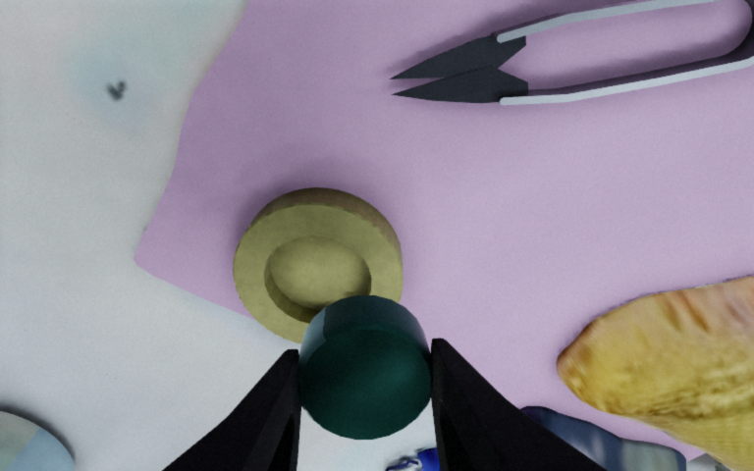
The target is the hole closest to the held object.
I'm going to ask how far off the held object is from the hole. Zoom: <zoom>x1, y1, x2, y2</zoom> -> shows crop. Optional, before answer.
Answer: <zoom>140, 150, 460, 470</zoom>
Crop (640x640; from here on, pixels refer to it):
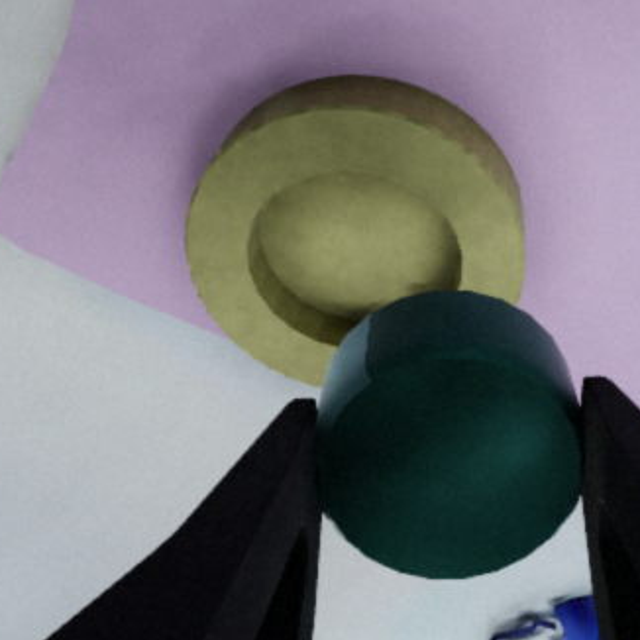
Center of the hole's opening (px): (354, 263)
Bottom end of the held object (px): (447, 404)
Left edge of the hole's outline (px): (246, 244)
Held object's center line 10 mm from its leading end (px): (450, 448)
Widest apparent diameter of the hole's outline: 218 px
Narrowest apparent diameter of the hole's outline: 180 px
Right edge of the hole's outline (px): (461, 282)
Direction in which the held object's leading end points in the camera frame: [-0.05, -0.31, 0.95]
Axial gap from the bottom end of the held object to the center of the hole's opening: 38.1 mm
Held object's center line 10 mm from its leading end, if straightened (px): (443, 459)
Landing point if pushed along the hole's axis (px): (461, 252)
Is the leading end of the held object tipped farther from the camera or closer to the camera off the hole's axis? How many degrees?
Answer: 10° farther
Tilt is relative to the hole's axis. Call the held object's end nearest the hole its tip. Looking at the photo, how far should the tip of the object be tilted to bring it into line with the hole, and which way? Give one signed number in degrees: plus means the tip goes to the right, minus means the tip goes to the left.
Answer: 3°
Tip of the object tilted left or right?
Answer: Left
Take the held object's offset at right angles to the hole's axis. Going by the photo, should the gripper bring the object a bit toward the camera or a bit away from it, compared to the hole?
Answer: A bit away from the camera, 6.0 mm.
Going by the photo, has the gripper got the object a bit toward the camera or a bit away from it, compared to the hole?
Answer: A bit toward the camera, 6.0 mm.
